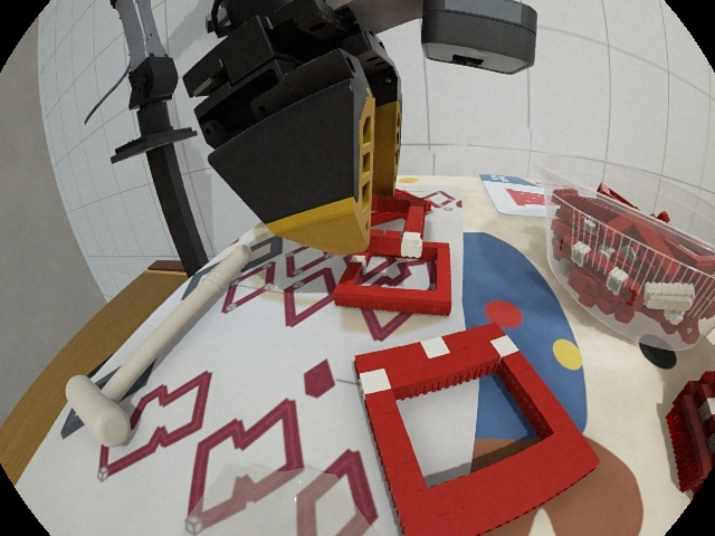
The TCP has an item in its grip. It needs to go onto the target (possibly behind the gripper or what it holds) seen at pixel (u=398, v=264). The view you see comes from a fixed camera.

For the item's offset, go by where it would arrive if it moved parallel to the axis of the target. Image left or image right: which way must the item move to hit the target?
Image right
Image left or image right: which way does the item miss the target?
Image left
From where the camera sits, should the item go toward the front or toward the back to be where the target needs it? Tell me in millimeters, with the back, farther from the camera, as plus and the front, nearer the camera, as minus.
-11.6 mm
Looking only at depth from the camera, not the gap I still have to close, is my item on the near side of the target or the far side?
It's on the far side.
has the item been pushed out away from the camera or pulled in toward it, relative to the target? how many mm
pushed out away from the camera, 11.6 mm
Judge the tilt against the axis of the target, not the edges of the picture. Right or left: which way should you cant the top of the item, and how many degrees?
Left, 3 degrees
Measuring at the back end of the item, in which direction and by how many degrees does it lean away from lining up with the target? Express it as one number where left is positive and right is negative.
-3°
